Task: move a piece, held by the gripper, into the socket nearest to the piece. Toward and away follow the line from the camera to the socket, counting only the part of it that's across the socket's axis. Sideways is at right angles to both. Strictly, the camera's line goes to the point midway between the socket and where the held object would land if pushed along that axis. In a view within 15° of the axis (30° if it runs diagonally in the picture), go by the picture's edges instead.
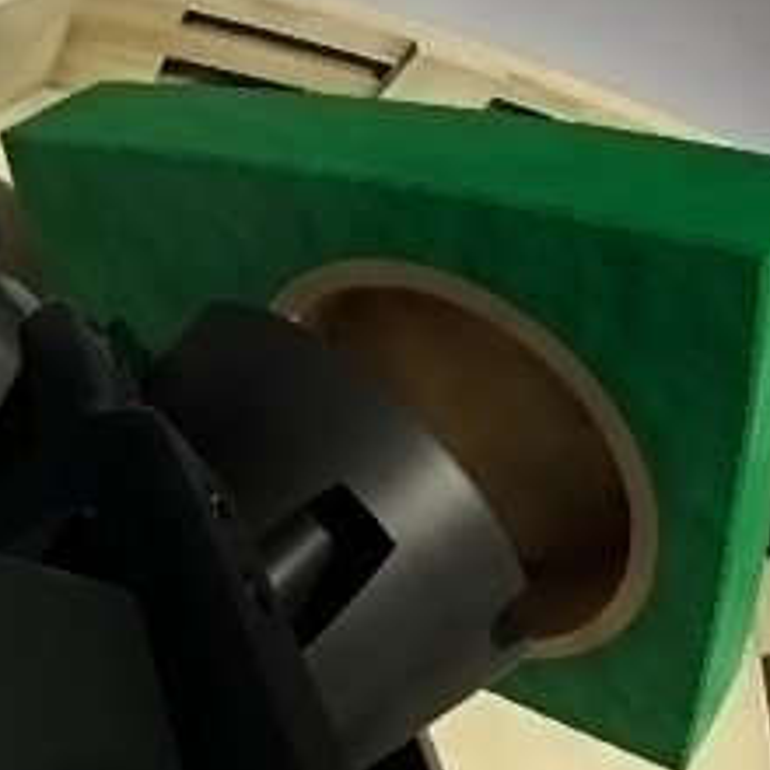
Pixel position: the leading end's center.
(344, 497)
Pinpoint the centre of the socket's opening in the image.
(435, 478)
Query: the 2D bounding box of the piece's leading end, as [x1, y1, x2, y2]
[182, 301, 532, 669]
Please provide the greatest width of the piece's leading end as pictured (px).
476 px
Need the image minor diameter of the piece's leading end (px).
177 px
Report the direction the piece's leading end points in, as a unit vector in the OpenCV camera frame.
[0.72, -0.63, 0.29]
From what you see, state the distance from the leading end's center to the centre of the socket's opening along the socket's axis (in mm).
19.0 mm
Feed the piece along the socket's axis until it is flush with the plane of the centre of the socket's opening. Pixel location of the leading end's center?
(421, 419)
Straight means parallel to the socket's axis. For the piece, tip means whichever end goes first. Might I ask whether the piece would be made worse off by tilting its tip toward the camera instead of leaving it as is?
Yes
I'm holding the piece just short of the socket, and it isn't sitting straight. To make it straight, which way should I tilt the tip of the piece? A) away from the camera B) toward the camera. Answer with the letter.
A
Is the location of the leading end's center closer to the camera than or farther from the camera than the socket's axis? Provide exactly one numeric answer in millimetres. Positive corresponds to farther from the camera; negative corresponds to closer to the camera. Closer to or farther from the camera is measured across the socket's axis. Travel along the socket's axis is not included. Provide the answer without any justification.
-7.5
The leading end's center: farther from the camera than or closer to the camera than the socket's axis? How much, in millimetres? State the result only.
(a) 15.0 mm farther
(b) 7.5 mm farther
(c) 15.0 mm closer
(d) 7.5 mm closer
d
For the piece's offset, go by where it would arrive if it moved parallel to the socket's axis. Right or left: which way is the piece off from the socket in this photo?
It's off to the left.
